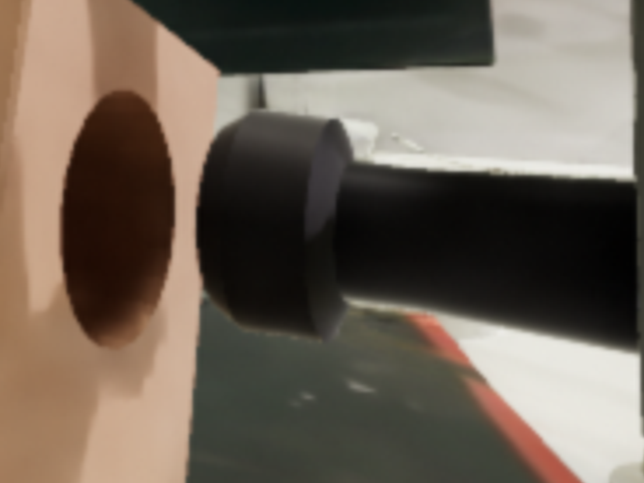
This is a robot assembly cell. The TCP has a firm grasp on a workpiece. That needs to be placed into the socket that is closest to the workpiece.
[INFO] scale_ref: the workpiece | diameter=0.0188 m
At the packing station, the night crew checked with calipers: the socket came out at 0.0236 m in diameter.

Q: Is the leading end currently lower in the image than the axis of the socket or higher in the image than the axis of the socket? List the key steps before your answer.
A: Leading end at (228, 214), socket at (124, 217)
Gap along the axis ≈ 8.6 mm
Pushed straight in, it lands at (134, 204)
Its miss has a component of 13.3 px up in the image
Scale that way ≈ 10.8 px/mm
Offset = 13.3 / 10.8 = 1.2 mm
Answer: Higher
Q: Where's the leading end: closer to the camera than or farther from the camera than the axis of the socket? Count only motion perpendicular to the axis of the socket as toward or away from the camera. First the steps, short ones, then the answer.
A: Leading end at (228, 214), socket at (124, 217)
Gap along the axis ≈ 8.6 mm
Pushed straight in, it lands at (134, 204)
Its miss has a component of 9.8 px farther from the camera
Scale that way ≈ 4.69 px/mm
Offset = 9.8 / 4.69 = 2.1 mm
Answer: Farther
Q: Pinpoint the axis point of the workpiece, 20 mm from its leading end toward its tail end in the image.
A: (516, 251)
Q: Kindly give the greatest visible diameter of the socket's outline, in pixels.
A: 261 px
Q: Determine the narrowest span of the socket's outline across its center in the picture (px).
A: 115 px
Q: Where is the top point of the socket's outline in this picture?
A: (131, 90)
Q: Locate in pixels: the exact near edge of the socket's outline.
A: (60, 210)
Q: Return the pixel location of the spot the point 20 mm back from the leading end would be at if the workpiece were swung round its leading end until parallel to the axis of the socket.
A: (516, 245)
